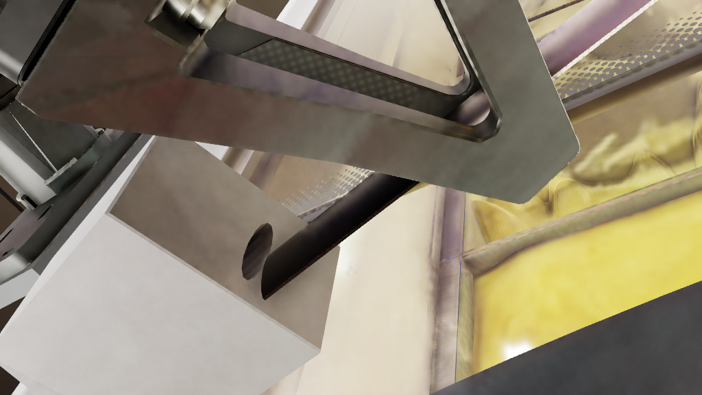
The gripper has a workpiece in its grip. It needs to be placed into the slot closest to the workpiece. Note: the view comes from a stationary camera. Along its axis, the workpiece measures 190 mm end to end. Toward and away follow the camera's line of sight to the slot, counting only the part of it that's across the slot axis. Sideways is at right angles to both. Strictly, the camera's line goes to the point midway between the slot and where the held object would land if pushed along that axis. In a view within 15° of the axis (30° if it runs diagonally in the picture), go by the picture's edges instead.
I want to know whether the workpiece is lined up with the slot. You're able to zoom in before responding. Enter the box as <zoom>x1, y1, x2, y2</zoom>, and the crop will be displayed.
<zoom>200, 95, 500, 395</zoom>
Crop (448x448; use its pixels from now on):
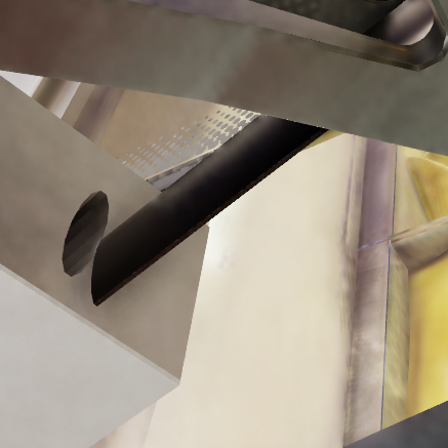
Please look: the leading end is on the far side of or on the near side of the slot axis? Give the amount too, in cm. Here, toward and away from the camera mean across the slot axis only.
near side, 0.8 cm
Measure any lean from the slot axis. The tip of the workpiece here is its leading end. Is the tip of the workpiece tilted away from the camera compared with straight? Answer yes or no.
no
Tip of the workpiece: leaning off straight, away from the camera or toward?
Toward
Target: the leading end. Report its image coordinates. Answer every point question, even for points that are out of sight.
(100, 270)
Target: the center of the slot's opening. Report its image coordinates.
(86, 231)
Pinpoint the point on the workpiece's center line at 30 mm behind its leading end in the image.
(270, 138)
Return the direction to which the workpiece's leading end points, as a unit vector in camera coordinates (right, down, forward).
[-0.76, 0.59, 0.27]
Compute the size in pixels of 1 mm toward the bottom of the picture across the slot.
6.9
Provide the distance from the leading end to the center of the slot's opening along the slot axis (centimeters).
0.5 cm
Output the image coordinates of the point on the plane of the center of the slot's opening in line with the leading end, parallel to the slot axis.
(81, 286)
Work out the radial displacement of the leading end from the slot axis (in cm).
1.0 cm
